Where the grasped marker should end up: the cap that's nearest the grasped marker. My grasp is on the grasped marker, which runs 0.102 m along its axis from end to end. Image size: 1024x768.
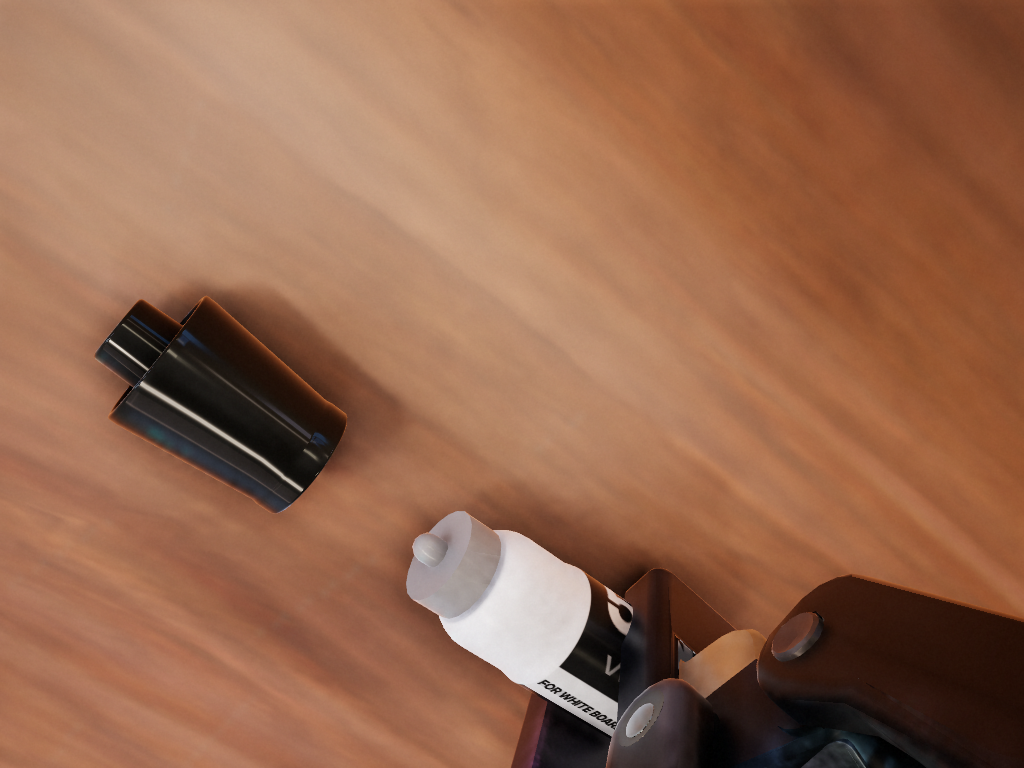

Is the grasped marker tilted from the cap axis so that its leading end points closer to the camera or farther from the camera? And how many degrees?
Closer, 3°
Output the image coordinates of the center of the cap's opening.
(309, 463)
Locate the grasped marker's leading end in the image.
(416, 540)
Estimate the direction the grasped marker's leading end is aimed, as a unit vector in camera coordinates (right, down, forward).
[-0.73, -0.56, -0.40]
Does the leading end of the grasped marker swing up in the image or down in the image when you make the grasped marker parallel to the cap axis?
Up
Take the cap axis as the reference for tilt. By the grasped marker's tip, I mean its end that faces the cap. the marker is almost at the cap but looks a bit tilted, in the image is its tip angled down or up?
its tip is angled down.
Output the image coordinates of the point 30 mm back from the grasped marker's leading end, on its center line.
(581, 645)
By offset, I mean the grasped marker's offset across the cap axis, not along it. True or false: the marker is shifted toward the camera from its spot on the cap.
True
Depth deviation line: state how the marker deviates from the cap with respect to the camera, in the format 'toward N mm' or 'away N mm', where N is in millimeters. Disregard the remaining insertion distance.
toward 6.6 mm
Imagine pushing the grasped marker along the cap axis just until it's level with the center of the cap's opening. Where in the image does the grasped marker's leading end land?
(319, 471)
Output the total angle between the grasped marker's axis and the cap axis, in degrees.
4°
